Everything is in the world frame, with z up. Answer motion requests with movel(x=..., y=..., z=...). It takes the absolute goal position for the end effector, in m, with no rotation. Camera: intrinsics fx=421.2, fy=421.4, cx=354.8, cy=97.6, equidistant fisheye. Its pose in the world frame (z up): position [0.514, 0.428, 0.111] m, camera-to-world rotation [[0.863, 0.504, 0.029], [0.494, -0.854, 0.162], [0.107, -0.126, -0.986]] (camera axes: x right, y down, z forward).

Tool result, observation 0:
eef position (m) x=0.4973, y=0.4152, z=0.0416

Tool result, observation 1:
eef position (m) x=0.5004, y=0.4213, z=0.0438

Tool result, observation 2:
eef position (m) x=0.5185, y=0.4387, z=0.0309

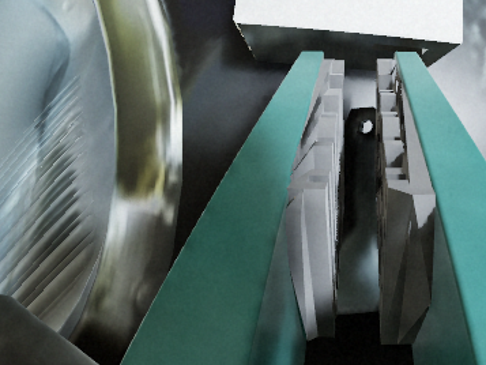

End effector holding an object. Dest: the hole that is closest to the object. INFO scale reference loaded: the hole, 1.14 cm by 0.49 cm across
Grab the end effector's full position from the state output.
x=0.5185, y=0.4387, z=0.0309
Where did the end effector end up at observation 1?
x=0.5004, y=0.4213, z=0.0438
